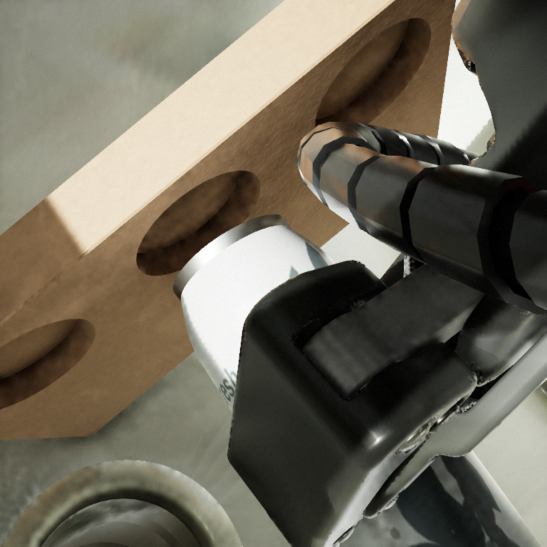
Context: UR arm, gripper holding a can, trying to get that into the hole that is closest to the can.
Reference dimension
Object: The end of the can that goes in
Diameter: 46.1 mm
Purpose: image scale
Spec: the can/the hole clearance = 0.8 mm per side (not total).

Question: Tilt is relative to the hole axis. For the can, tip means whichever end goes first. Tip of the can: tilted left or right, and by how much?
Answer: Right by 4.3°

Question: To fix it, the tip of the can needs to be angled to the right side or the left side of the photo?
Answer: It needs to be angled to the left side.

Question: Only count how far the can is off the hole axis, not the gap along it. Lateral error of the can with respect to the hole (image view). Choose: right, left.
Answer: Right

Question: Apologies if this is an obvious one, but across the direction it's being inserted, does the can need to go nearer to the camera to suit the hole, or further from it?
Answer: nearer

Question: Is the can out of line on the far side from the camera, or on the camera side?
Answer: On the far side from the camera, 3 mm.
